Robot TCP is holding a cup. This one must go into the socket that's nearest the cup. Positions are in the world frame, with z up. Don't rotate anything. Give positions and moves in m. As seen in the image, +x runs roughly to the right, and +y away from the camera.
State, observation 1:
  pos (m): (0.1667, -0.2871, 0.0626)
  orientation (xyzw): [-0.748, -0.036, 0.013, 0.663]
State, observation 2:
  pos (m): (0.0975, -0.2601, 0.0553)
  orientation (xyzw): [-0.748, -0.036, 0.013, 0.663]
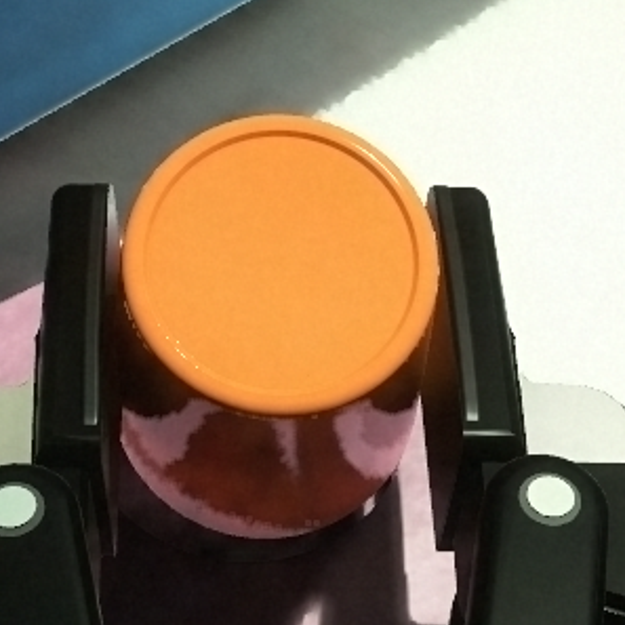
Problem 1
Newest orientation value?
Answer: [-0.748, -0.036, 0.013, 0.663]
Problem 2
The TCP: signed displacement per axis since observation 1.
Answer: (-0.0692, 0.0270, -0.0073)
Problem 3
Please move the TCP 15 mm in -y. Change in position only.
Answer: (0.0000, -0.0150, 0.0000)
